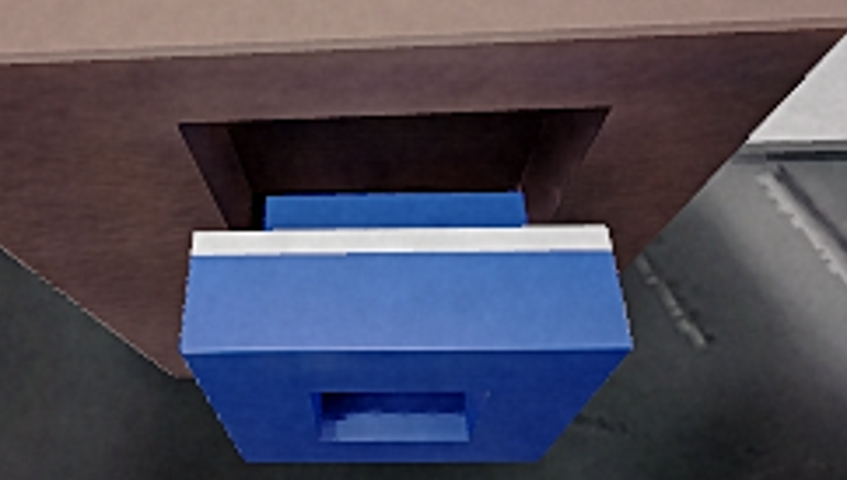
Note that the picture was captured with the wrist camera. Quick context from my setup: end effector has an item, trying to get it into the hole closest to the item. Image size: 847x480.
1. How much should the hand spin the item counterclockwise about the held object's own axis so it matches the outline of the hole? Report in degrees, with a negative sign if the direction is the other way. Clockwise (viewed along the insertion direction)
1
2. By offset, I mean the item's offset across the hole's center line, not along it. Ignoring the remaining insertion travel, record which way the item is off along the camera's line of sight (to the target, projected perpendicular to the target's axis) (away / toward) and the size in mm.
Away, 7.2 mm
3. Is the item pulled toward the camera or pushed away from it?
pushed
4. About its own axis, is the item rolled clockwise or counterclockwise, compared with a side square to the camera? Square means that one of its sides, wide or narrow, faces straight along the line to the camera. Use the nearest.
clockwise
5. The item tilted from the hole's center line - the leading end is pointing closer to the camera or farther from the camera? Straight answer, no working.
farther
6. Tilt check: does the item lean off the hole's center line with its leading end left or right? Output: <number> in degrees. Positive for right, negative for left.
0
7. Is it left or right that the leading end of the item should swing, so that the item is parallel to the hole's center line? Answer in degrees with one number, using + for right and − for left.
0
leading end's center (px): (390, 256)
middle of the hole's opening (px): (388, 206)
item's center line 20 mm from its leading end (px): (395, 395)
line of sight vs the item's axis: 60°
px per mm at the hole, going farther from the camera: 3.2
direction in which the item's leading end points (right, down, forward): [0.00, -0.86, 0.50]
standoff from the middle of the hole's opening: 4.3 mm
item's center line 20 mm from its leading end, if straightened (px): (396, 401)
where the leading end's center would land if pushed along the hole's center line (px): (389, 227)
